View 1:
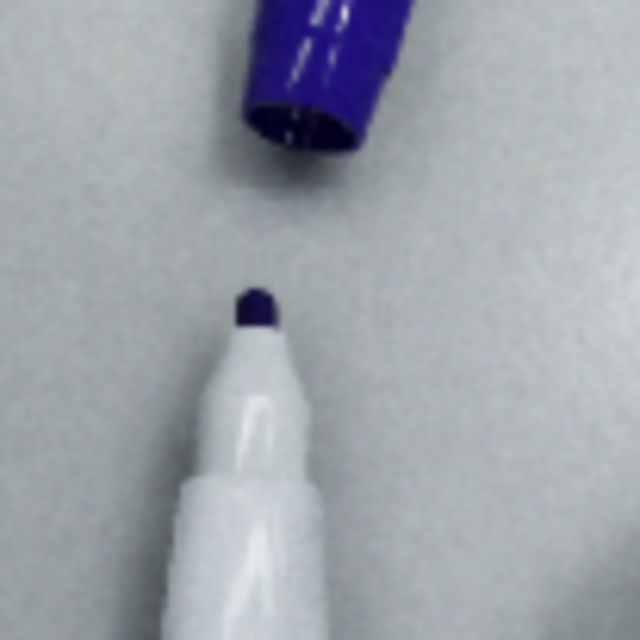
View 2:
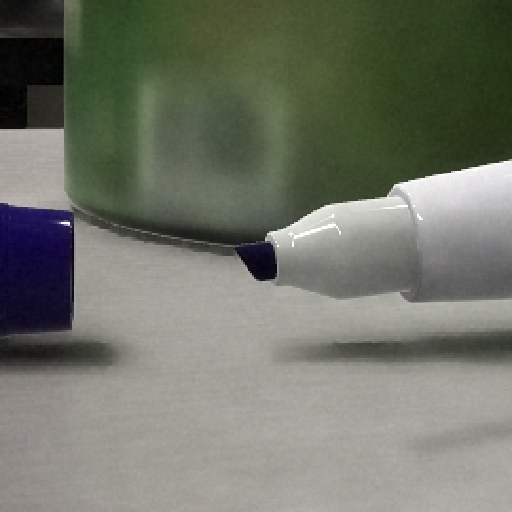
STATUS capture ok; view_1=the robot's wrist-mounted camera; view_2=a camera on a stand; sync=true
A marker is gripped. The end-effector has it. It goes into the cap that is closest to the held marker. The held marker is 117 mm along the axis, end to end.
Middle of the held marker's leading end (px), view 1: (256, 291)
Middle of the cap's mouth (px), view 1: (301, 129)
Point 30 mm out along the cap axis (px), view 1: (236, 387)
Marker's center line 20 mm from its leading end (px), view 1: (249, 469)
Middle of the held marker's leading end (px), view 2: (234, 257)
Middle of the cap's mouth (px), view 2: (72, 271)
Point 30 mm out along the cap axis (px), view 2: (319, 273)
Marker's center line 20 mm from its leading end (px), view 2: (389, 238)
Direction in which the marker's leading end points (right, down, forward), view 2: [-0.93, 0.13, -0.33]
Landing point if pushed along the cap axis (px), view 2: (72, 255)
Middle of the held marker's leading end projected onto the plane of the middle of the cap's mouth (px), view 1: (298, 121)
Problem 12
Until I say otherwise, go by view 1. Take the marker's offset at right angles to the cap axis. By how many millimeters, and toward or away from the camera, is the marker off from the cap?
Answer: 2 mm toward the camera.
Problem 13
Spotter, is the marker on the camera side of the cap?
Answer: Yes
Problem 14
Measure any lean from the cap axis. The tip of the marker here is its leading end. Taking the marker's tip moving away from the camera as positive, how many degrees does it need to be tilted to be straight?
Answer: -5.2°
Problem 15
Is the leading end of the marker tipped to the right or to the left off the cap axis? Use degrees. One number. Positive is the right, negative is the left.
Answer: -11.7
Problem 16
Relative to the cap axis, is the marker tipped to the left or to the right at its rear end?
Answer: Right
